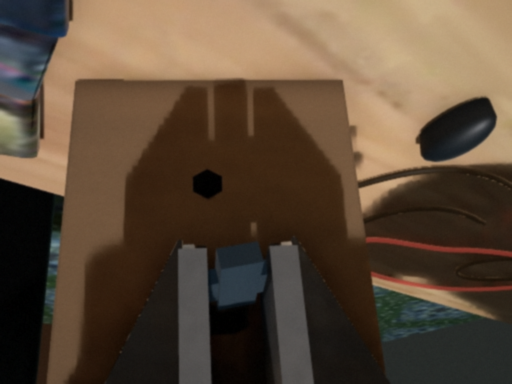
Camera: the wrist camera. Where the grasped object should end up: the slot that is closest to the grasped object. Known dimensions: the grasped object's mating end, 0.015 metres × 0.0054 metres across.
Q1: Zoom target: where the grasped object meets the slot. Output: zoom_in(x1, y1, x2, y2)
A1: zoom_in(130, 164, 350, 384)
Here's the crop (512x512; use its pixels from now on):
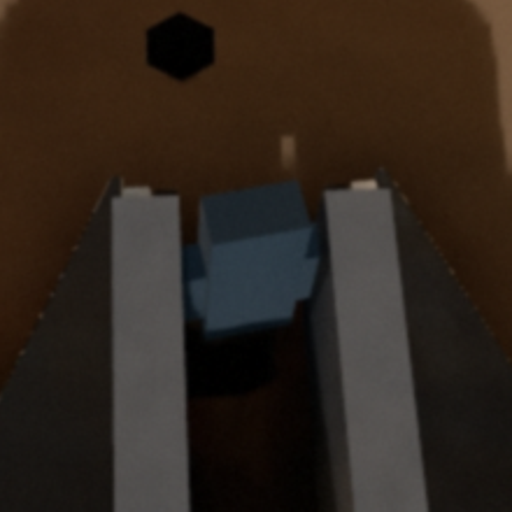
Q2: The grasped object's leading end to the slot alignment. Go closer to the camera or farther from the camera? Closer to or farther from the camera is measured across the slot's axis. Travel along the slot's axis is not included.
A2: closer
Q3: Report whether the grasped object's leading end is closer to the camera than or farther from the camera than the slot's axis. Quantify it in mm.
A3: farther, 2.8 mm
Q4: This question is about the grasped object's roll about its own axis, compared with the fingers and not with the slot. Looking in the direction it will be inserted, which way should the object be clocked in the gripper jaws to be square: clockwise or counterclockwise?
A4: Clockwise
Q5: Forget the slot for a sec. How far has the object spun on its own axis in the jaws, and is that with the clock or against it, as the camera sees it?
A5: 9 degrees against the clock
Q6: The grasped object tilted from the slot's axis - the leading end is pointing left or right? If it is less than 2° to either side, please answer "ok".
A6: ok
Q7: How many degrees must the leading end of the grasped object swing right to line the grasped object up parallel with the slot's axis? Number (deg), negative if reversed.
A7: 0
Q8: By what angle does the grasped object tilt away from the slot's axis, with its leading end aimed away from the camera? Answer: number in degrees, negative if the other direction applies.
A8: -5
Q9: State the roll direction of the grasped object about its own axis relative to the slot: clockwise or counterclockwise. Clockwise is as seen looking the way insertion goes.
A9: counterclockwise
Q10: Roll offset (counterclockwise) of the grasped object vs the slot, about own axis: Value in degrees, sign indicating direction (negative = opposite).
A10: 10
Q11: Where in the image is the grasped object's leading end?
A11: (243, 309)
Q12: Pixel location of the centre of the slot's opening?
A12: (187, 353)
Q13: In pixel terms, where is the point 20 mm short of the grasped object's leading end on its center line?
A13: (252, 226)
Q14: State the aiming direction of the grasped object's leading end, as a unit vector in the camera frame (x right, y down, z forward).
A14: [-0.07, 0.53, 0.85]
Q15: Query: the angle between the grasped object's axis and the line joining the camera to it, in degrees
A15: 22°
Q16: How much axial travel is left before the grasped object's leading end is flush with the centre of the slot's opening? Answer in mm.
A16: Hard to tell from nearly end-on: roughly 4 to 21 mm. A side view would help.
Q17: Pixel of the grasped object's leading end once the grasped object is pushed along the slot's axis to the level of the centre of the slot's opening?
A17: (240, 331)
